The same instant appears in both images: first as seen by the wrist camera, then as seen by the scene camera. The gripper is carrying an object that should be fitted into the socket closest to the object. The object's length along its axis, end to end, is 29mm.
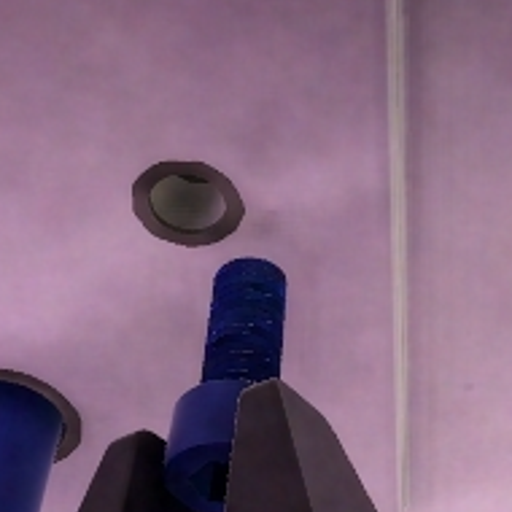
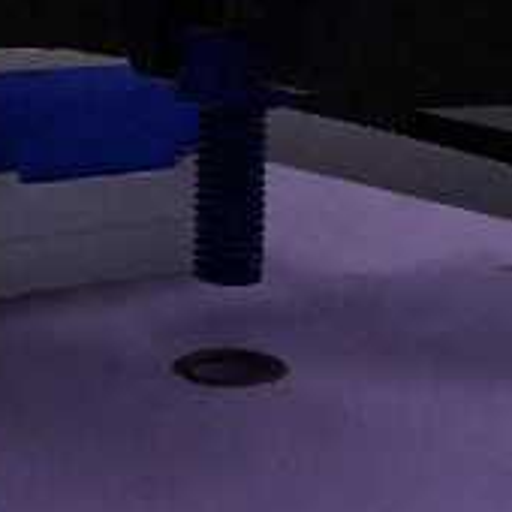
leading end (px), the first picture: (250, 280)
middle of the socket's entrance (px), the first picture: (187, 205)
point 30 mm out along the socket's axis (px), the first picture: (149, 398)
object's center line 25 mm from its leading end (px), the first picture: (229, 456)
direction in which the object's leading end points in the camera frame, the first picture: [0.07, -0.75, 0.66]
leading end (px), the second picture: (227, 278)
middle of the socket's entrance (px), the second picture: (230, 367)
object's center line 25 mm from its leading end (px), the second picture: (237, 62)
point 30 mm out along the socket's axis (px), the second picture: (235, 96)
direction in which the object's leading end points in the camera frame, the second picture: [-0.05, 0.98, 0.17]
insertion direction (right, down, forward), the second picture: [-0.02, 0.98, 0.19]
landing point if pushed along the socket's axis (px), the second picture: (226, 342)
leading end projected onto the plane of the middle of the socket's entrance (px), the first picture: (256, 236)

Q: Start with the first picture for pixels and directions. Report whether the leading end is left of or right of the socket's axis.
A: right

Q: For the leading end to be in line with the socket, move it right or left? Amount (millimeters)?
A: left, 8.5 mm

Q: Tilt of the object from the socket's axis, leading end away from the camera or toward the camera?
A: toward

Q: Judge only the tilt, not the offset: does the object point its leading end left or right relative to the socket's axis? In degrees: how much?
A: 0°

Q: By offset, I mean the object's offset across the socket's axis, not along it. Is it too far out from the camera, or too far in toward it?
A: Too far out from the camera, 2.9 mm.

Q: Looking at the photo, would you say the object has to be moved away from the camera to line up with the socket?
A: No

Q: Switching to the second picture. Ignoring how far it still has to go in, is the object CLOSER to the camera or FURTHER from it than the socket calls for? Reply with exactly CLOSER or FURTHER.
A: FURTHER

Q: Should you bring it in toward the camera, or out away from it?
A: In toward the camera
